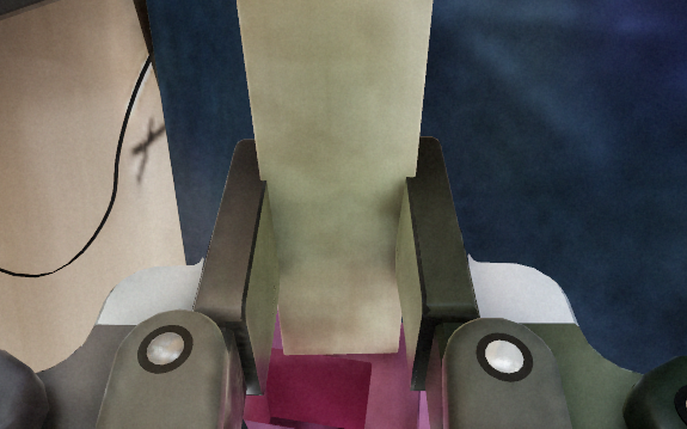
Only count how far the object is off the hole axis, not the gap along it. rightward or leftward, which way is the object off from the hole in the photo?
rightward
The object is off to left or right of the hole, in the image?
Right
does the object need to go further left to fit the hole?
yes
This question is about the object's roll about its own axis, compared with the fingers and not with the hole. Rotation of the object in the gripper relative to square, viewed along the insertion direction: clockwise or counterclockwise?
Counterclockwise
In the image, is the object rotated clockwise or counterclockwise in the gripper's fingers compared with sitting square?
counterclockwise
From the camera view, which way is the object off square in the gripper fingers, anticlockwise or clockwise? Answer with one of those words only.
anticlockwise
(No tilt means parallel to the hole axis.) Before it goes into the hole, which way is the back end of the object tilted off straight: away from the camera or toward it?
The back end is tilted 3° away from the camera.
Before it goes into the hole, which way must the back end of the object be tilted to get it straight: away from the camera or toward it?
The back end must be tilted 3° toward the camera.
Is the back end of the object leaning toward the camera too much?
No
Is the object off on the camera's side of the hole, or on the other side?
the other side
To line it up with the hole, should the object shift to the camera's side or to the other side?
the camera's side
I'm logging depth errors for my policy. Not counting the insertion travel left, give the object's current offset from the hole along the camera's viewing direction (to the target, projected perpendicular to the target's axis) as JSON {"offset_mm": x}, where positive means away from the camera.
{"offset_mm": 14.5}
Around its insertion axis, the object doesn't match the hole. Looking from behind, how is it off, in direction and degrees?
Counter-clockwise by 10°
